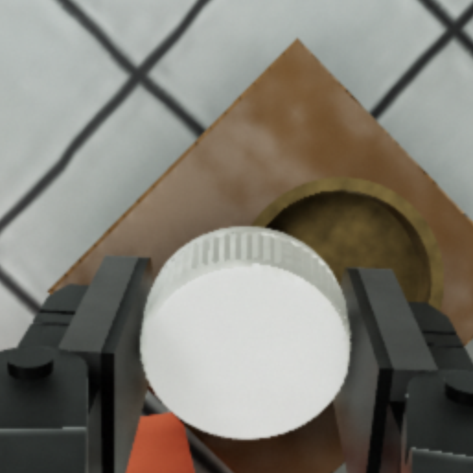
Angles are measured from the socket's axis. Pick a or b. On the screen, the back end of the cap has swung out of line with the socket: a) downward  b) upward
a
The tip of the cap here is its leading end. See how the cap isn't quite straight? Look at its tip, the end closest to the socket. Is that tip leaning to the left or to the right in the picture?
Right
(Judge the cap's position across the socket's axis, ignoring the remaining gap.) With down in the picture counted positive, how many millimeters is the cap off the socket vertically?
3 mm
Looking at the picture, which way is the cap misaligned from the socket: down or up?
Down
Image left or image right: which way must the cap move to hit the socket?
Image right
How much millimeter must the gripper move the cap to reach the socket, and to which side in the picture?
17 mm to the right
